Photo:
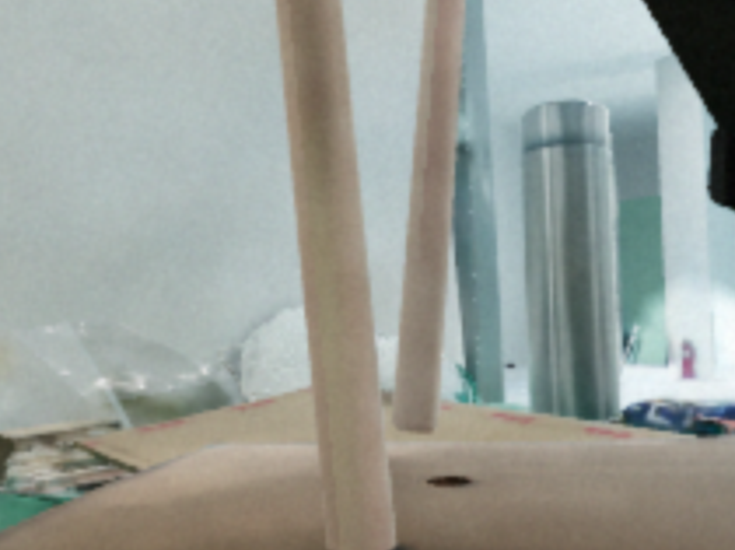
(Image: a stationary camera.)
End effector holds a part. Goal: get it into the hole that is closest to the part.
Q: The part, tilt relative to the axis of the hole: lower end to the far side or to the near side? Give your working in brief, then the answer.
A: If it were straight, the part would be seen about 82° from end-on
It's seen about 94° from end-on
Its back end leans 94 - 82 = 12° to the far side, so its lower end points to the near side
Answer: near side
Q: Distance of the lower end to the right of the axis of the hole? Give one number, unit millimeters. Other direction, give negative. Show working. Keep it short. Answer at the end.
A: Lower end at [414, 431], hole at [448, 481]
Gap along the axis ≈ 4.7 mm
Pushed straight in, it lands at [416, 479]
Its miss has a component of 32.7 px left
Scale that way ≈ 10.11 px/mm
Offset = 32.7 / 10.11 = 3.2 mm
Answer: -3.2
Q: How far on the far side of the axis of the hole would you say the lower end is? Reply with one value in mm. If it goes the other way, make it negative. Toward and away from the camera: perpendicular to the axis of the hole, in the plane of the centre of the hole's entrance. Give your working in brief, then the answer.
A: Lower end at [414, 431], hole at [448, 481]
Gap along the axis ≈ 4.7 mm
Pushed straight in, it lands at [416, 479]
Its miss has a component of 3.3 px to the far side
Scale that way ≈ 2.09 px/mm
Offset = 3.3 / 2.09 = 1.6 mm
Answer: +1.6
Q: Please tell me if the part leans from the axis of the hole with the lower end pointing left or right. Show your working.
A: Lower end at [414, 431]
30 mm back along its center line: [434, 154]
If it were straight, that would be at [404, 134]
The difference has a component of 29.3 px right
At about 9.5 px/mm, that's 29.3 / 9.5 = 3.1 mm
Its back end leans asin(3.1 / 30) = 6° that way, so its lower end points left
Answer: left
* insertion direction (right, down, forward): [0.03, 1.00, -0.03]
